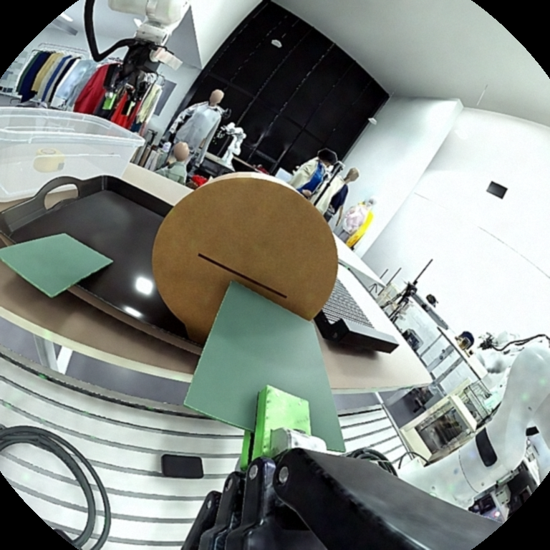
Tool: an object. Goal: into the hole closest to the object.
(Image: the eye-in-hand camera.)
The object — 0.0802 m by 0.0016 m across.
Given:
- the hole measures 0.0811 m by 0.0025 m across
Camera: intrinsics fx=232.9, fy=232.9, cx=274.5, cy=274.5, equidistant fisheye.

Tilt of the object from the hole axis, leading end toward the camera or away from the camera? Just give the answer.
Away

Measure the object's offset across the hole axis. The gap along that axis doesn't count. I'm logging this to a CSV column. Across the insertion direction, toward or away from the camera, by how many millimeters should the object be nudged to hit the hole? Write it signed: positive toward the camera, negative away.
24

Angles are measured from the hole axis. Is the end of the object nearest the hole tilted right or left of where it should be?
right

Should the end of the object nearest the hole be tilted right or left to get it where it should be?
left

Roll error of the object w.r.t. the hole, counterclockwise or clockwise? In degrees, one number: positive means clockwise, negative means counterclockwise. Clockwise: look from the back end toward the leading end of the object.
0

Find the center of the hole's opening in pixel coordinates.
(244, 277)

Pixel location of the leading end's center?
(274, 303)

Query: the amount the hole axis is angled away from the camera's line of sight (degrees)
30°

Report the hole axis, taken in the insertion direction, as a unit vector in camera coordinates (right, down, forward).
[-0.09, -0.49, 0.87]

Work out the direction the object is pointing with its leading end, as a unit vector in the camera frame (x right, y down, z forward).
[-0.01, -0.36, 0.93]

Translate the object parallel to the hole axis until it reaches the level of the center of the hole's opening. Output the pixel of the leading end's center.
(273, 299)
